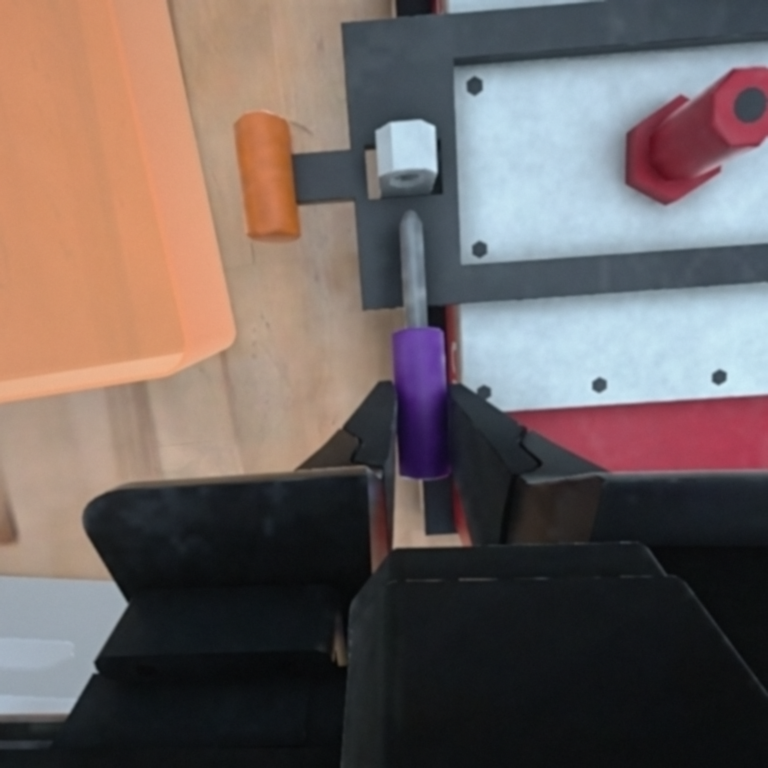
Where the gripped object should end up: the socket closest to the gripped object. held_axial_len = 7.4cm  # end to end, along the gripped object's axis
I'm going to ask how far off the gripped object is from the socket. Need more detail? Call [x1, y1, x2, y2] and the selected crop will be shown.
[320, 130, 530, 340]
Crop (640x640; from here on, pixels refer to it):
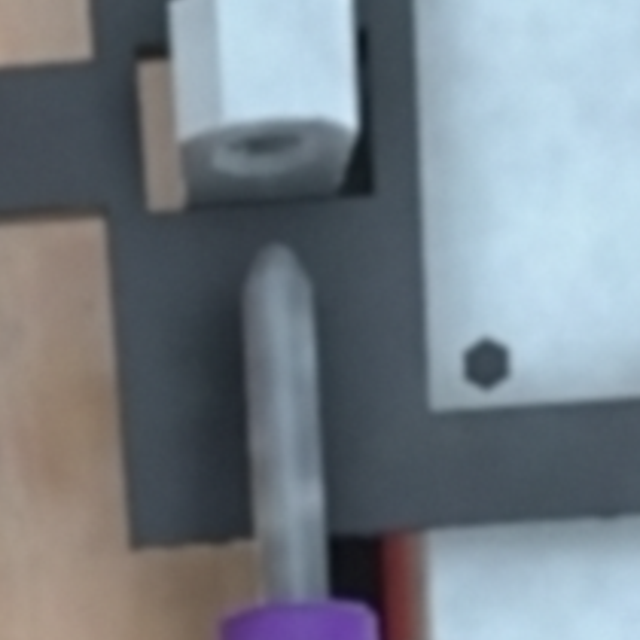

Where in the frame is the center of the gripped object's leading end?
(274,250)

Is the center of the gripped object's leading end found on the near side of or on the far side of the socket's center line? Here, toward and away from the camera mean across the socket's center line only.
Near side

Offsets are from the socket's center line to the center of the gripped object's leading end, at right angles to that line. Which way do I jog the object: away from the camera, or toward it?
away

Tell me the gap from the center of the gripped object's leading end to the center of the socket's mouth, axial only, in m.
0.009

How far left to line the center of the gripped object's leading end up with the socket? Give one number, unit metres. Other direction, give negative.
0.000

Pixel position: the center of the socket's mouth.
(265,154)

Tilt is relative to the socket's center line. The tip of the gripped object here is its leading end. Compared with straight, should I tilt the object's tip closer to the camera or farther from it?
Closer to the camera.

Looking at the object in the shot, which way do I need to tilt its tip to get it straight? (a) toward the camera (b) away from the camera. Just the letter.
a

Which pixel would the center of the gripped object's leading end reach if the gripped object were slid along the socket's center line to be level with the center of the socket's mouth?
(269,147)
